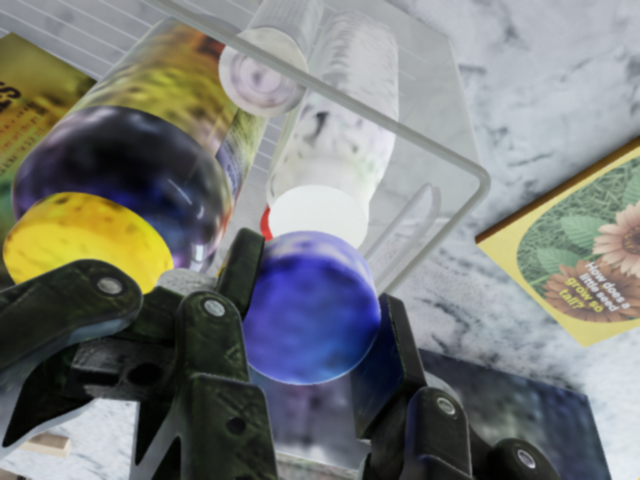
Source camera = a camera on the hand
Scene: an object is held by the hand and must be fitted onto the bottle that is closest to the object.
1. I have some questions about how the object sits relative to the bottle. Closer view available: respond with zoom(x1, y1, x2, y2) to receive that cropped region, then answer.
zoom(130, 50, 460, 380)
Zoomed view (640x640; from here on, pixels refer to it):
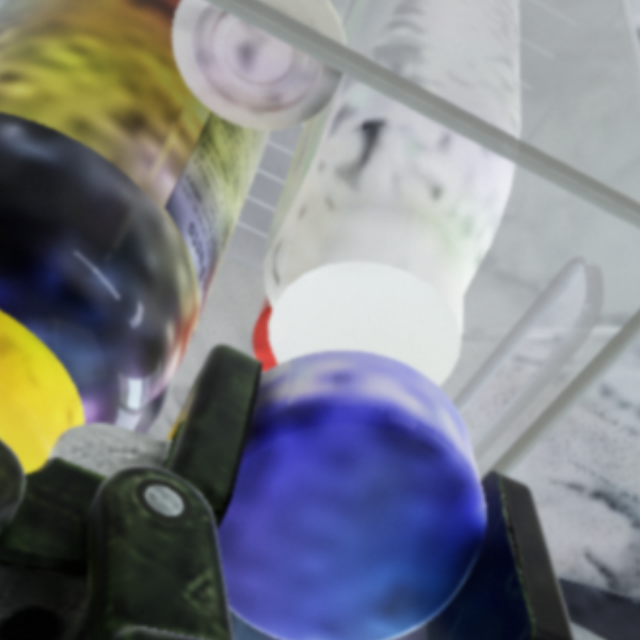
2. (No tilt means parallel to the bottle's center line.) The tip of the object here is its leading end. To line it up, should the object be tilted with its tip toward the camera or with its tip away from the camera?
Tilt it 18.3° with its tip toward the camera.
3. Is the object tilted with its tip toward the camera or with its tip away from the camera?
It's tilted 18.3° with its tip away from the camera.
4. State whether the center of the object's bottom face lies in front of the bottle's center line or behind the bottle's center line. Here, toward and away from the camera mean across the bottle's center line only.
In front
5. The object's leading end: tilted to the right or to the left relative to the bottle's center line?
Left
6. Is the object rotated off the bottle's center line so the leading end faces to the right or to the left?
Left
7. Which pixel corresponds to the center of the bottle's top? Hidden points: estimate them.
(364, 341)
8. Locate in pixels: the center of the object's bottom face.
(339, 470)
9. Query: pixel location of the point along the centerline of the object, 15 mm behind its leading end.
(339, 527)
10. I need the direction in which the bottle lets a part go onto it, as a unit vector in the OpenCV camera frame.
[0.12, -0.66, 0.74]
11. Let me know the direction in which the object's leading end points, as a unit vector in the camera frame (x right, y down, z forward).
[-0.02, -0.41, 0.91]
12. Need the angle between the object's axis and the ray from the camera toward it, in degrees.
30.2°
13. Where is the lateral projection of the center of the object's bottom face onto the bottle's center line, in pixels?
(332, 512)
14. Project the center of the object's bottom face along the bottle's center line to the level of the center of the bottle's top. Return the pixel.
(371, 300)
